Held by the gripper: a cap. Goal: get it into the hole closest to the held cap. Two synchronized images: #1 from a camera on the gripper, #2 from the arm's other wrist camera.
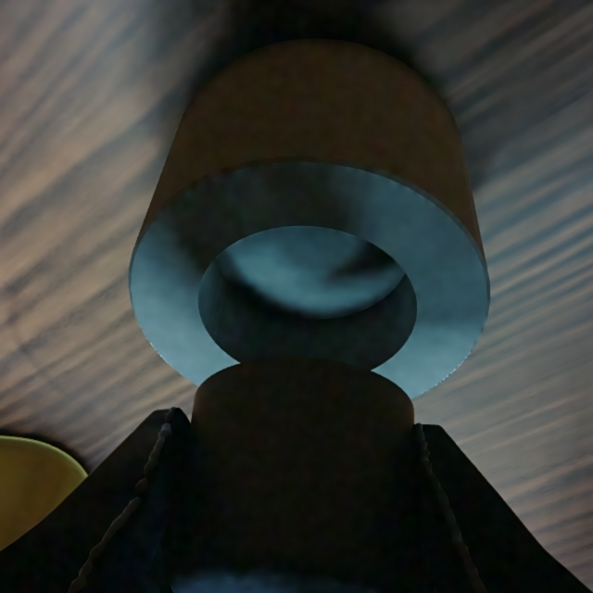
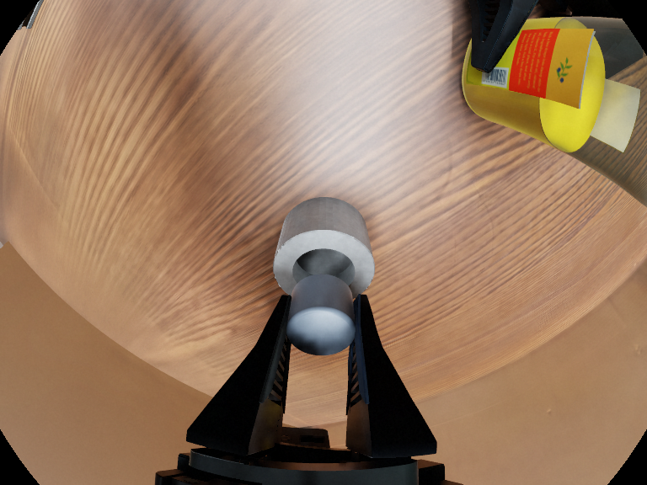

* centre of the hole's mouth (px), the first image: [306, 312]
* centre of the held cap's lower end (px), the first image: [303, 413]
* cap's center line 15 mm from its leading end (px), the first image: [297, 514]
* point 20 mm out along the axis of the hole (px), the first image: [298, 408]
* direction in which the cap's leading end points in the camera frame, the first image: [0.06, -0.81, 0.58]
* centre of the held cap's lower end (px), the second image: [321, 299]
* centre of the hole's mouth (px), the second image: [323, 273]
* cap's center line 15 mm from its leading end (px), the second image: [321, 318]
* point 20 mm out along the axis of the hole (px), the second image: [323, 299]
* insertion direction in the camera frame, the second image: [0.02, -0.59, 0.81]
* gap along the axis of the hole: 20.6 mm
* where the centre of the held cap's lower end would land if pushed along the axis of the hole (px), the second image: [322, 273]
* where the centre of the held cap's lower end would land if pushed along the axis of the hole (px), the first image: [310, 313]
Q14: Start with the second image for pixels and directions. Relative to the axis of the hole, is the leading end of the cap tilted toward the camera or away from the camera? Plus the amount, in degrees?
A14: 10.5 degrees away
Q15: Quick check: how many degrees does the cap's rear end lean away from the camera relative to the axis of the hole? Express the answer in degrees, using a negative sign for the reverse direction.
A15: -10.5
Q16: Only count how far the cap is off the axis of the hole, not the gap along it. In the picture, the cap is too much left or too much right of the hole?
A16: Too much left
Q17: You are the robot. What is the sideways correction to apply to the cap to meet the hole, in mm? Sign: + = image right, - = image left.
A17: +0.7 mm
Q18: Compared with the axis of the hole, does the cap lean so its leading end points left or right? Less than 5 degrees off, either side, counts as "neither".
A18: neither
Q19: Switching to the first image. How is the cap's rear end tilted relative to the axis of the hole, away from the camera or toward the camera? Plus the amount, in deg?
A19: 10.5 degrees away
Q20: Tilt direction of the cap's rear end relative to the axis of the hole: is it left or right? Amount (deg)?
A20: 0.8 degrees right
